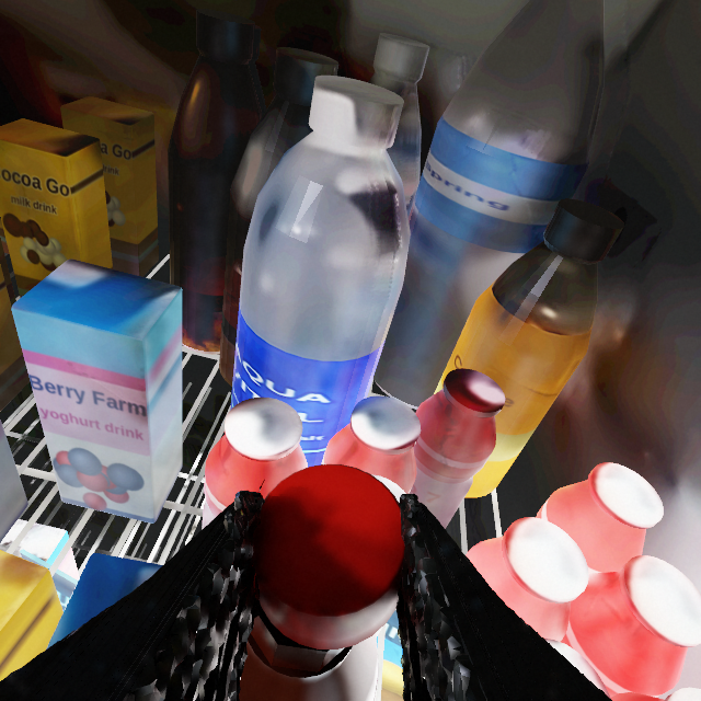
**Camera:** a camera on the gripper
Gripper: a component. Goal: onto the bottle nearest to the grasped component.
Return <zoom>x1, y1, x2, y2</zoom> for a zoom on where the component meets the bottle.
<zoom>200, 451, 450, 701</zoom>
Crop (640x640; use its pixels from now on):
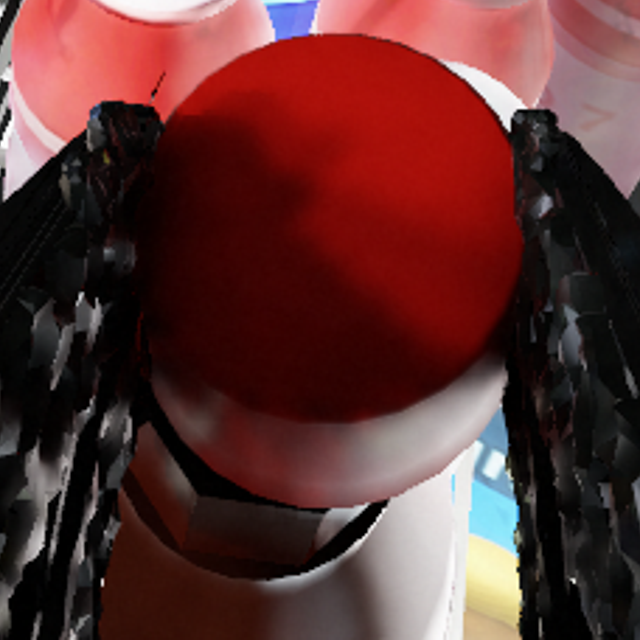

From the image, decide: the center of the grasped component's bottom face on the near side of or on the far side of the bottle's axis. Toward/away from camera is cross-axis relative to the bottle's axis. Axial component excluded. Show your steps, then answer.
Lower end at (332, 290), bottle at (280, 345)
Gap along the axis ≈ 5.2 mm
Pushed straight on, it lands at (321, 321)
Its miss has a component of 38.1 px to the far side
Scale that way ≈ 11.96 px/mm
Offset = 38.1 / 11.96 = 3.2 mm
Final answer: far side

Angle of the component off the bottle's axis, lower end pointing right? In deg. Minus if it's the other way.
8

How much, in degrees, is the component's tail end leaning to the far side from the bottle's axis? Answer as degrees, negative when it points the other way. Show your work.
If it were straight, the component would be seen about 29° from end-on
It's seen about 21° from end-on
Its tail end leans 29 - 21 = 8° to the near side, so its lower end points to the far side
Final answer: -8

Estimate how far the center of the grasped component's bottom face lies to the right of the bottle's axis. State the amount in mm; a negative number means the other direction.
2.5

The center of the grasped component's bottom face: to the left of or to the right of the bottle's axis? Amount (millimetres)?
2.5 mm right

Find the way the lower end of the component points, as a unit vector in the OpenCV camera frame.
[-0.03, 0.71, 0.71]

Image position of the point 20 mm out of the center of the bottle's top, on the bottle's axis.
(324, 214)

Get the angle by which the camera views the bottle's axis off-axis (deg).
26

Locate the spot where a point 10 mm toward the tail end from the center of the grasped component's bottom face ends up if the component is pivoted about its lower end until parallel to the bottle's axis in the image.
(357, 224)

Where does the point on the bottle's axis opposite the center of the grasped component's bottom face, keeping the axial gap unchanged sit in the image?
(290, 314)
